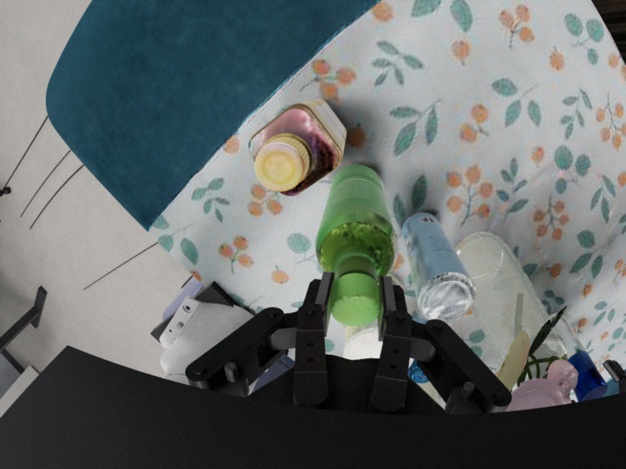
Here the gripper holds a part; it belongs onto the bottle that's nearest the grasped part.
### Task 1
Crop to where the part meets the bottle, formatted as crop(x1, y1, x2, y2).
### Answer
crop(310, 240, 410, 340)
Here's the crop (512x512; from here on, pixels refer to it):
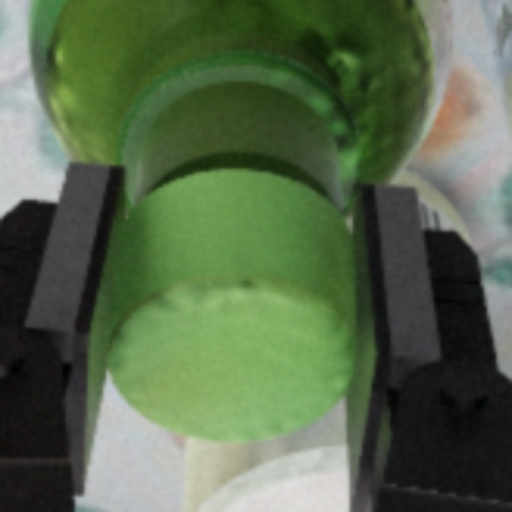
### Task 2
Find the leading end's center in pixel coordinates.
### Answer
[234, 257]
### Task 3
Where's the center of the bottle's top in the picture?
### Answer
[237, 242]
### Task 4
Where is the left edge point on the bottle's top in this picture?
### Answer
[130, 240]
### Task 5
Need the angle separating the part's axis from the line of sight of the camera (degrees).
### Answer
45
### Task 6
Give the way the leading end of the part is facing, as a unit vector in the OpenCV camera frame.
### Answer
[0.11, -0.58, 0.81]
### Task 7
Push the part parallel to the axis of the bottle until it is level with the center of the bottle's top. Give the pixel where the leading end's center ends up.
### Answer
[234, 245]
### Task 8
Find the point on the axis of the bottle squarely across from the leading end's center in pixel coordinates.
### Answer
[237, 254]
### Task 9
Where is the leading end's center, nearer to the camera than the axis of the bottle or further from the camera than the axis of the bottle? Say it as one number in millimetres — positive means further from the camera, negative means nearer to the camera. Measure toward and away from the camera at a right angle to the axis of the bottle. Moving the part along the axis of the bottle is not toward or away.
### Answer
0
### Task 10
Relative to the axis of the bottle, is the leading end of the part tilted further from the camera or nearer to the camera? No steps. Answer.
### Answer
nearer
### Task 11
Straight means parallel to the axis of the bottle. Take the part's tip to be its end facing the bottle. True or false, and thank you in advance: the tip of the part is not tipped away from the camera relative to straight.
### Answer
True
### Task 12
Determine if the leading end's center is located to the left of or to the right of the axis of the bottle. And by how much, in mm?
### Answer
0 mm
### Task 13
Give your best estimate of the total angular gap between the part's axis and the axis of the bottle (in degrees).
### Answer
10
